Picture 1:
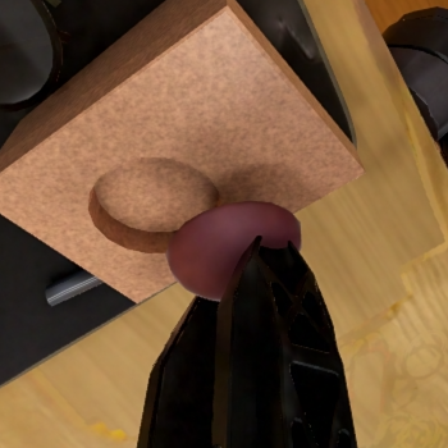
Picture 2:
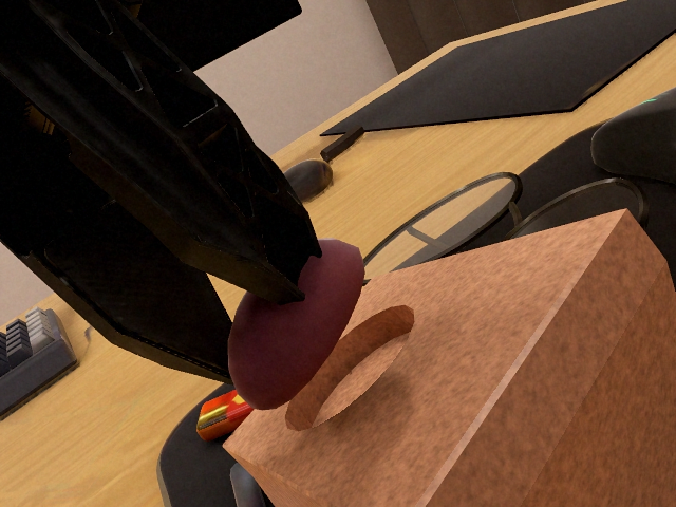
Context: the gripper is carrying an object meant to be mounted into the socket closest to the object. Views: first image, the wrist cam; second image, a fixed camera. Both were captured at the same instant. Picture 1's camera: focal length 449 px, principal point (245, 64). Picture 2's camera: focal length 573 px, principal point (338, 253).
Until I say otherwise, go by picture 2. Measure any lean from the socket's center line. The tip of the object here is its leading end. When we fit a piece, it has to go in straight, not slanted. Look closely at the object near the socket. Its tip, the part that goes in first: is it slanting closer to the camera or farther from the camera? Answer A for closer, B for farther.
B

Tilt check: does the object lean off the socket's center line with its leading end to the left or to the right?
Right

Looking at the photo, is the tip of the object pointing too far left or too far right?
It's pointing too far right.

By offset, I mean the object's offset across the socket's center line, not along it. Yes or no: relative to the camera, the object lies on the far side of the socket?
No

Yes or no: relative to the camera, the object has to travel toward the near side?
No
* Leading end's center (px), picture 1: (233, 236)
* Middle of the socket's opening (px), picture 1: (155, 208)
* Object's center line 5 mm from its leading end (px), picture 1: (236, 252)
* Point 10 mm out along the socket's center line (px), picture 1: (152, 232)
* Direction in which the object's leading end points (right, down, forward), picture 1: [-0.20, -0.65, 0.73]
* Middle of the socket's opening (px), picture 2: (348, 364)
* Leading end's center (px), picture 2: (312, 329)
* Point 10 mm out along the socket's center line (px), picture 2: (323, 337)
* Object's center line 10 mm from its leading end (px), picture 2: (273, 305)
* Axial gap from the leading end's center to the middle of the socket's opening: 20.0 mm
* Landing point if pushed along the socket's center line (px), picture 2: (372, 394)
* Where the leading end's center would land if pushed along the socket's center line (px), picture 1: (230, 187)

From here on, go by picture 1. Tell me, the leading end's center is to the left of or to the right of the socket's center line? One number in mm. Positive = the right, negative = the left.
24.7

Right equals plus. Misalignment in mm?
24.7 mm
